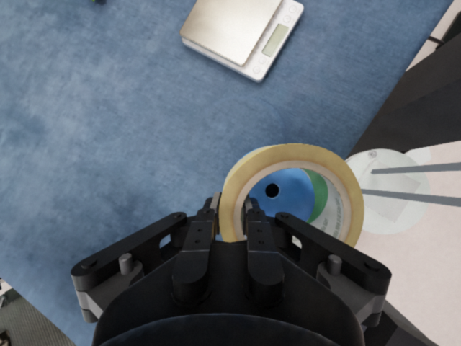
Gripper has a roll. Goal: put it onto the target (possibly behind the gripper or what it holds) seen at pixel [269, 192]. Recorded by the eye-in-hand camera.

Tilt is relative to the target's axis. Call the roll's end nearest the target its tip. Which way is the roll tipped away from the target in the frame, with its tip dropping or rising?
rising
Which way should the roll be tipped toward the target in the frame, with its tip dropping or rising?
dropping
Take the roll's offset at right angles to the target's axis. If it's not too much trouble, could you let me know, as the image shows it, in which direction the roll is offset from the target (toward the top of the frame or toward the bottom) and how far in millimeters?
Toward the bottom of the frame, 3.9 mm
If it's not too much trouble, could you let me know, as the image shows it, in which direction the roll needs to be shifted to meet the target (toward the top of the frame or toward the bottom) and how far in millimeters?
Toward the top of the frame, 3.9 mm
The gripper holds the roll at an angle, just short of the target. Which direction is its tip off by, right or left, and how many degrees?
Left, 7 degrees
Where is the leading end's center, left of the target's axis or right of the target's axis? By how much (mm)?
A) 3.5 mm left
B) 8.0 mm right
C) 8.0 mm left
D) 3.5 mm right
D
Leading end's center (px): [275, 198]
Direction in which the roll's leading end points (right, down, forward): [0.02, -0.15, 0.99]
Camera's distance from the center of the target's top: 20.4 cm
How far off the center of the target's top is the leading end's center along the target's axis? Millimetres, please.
Can't tell exactly when looking along the axis: about 13 to 35 mm. A side view would help.
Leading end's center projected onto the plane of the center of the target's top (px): [272, 196]
